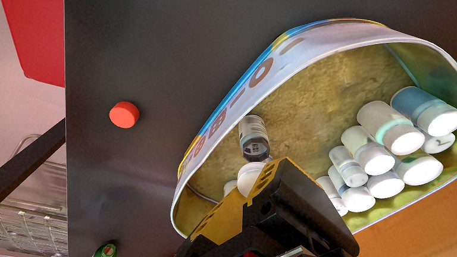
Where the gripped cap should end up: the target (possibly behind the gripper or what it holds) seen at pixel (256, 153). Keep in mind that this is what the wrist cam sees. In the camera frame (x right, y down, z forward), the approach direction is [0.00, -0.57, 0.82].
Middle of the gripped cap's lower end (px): [257, 177]
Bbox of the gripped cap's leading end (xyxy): [237, 161, 277, 191]
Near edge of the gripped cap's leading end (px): [255, 161]
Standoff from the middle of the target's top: 29.9 mm
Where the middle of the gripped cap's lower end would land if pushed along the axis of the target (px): [253, 153]
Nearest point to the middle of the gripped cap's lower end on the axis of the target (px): [260, 176]

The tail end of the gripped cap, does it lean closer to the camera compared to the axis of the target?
Yes
